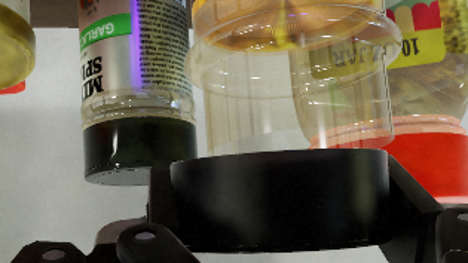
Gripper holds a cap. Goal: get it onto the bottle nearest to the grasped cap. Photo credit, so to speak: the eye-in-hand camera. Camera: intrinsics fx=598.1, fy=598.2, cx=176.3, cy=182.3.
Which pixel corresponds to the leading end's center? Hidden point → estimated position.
x=275, y=159
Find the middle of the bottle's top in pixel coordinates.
x=290, y=72
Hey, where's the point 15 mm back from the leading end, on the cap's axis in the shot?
x=278, y=216
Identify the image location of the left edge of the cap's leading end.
x=172, y=165
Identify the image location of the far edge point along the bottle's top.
x=291, y=100
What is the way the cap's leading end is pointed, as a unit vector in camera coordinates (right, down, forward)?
[-0.05, -1.00, 0.04]
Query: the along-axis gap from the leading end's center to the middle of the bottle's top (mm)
22
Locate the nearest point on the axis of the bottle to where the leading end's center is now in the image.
x=298, y=153
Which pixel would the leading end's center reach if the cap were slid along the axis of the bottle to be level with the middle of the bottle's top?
x=268, y=80
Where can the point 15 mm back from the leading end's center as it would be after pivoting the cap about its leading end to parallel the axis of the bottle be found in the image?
x=280, y=216
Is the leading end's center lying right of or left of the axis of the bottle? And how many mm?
6 mm left
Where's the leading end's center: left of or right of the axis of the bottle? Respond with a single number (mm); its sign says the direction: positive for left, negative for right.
6
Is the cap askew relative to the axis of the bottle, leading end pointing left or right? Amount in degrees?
2.0 deg right
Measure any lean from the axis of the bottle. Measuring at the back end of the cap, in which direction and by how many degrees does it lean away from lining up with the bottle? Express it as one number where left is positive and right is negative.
+2.0°
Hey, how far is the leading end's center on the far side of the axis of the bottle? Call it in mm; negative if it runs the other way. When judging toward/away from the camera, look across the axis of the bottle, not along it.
5
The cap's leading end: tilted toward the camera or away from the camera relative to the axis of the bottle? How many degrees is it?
6.5 deg toward
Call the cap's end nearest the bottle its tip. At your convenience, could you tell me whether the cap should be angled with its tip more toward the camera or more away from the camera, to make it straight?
Away
